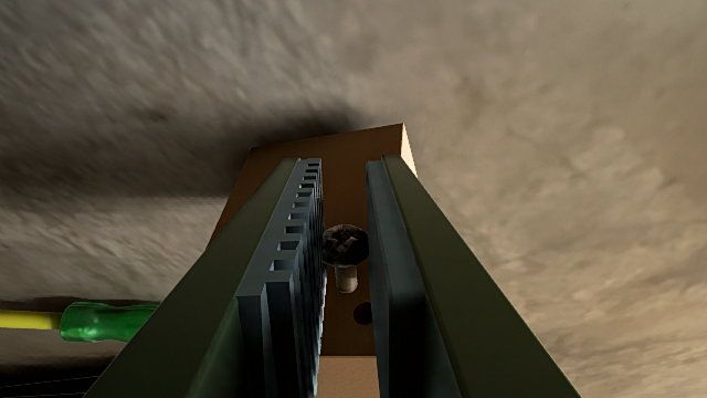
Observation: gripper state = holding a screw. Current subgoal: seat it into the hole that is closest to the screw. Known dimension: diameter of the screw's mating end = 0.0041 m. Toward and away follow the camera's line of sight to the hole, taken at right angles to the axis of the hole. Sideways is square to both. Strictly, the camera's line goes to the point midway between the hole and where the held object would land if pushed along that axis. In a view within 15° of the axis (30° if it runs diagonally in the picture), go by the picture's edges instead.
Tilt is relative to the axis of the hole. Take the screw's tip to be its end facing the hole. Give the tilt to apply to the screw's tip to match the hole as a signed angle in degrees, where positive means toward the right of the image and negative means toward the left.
+16°
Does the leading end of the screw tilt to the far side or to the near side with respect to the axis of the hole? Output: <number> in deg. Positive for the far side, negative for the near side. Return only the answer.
-2
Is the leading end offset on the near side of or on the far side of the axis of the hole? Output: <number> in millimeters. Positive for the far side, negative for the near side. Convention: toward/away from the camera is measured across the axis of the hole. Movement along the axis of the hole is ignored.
-2.3
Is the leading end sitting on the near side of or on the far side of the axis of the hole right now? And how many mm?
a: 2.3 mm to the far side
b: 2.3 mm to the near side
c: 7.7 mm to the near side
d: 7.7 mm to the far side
b
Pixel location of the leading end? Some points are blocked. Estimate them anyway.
[347, 285]
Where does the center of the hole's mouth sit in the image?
[365, 313]
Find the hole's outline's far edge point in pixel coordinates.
[359, 303]
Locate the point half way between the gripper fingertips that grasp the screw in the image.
[343, 218]
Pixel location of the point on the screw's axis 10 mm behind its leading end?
[344, 249]
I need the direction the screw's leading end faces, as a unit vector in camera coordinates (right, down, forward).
[0.05, 0.80, 0.60]
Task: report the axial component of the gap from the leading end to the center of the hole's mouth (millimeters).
15.3
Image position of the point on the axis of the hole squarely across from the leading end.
[345, 276]
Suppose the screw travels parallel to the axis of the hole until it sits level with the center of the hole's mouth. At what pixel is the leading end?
[367, 322]
